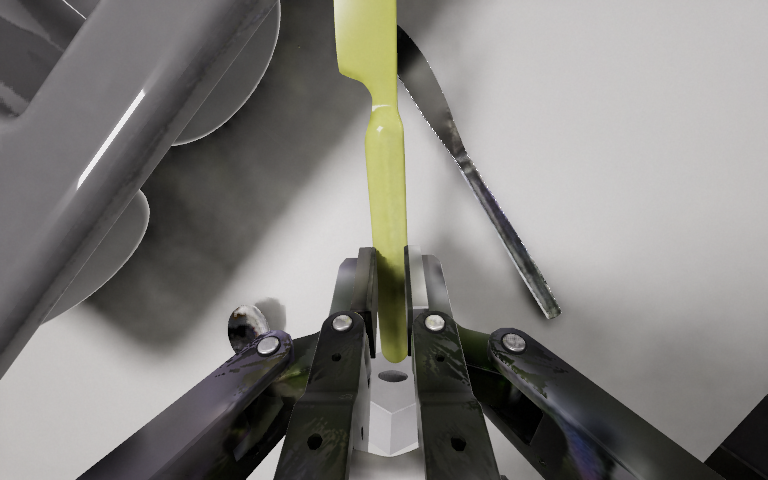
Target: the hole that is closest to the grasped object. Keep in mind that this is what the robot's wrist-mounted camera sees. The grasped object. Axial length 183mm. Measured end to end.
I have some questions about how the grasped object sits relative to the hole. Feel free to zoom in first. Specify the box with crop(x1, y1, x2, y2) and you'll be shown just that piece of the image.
crop(250, 260, 470, 480)
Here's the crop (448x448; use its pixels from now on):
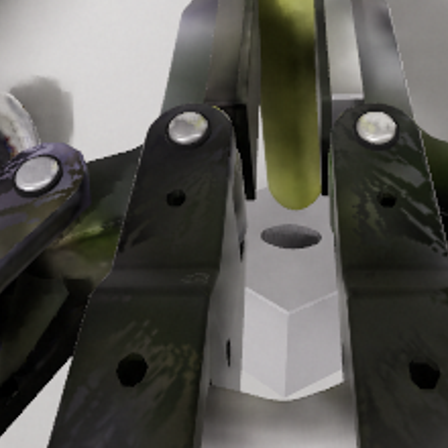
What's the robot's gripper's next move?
Swing the grasped object's back end 4° right and 3° to the far side, pivoting on its leading end. Shift the grasped object 0.8 mm left and 9.3 mm to the far side. Then guide it straight in.
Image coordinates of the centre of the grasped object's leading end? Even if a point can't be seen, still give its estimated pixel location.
(296, 199)
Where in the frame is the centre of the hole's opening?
(291, 236)
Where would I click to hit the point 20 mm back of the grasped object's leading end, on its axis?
(292, 130)
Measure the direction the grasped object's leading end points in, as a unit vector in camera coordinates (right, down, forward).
[0.05, 0.92, 0.39]
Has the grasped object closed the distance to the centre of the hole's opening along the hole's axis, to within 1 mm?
no
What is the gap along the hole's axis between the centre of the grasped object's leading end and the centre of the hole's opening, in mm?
20.1
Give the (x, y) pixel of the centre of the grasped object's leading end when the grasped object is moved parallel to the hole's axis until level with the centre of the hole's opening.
(293, 266)
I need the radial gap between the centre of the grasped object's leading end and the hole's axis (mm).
9.4
